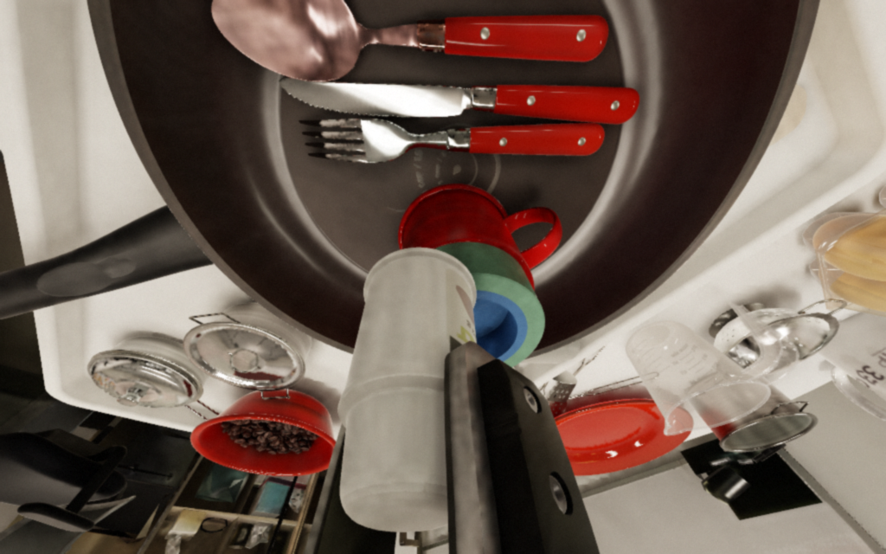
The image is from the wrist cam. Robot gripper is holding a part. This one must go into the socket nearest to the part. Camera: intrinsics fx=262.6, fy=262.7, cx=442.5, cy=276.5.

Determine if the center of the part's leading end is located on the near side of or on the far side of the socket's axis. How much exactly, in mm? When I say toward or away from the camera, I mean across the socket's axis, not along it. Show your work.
Leading end at [420, 295], socket at [468, 336]
Gap along the axis ≈ 1.2 mm
Pushed straight in, it lands at [420, 293]
Its miss has a component of 45.3 px to the near side
Scale that way ≈ 1.59 px/mm
Offset = 45.3 / 1.59 = 28.5 mm
=> 28.5 mm to the near side

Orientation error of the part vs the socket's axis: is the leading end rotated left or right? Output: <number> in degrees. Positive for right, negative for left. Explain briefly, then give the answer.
Leading end at [420, 295]
50 mm back along its center line: [412, 413]
If it were straight, that would be at [413, 413]
The difference has a component of 0.7 px left
At about 3.73 px/mm, that's 0.7 / 3.73 = 0.2 mm
Its rear end leans asin(0.2 / 50) = 0° that way
=> 0

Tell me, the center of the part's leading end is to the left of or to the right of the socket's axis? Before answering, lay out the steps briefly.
Leading end at [420, 295], socket at [468, 336]
Gap along the axis ≈ 1.2 mm
Pushed straight in, it lands at [420, 293]
Its miss has a component of 44.8 px left
Scale that way ≈ 2.18 px/mm
Offset = 44.8 / 2.18 = 20.6 mm
=> left
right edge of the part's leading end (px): [475, 292]
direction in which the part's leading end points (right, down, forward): [-0.03, -0.58, 0.81]
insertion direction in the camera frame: [-0.03, -0.58, 0.82]
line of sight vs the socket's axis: 49°
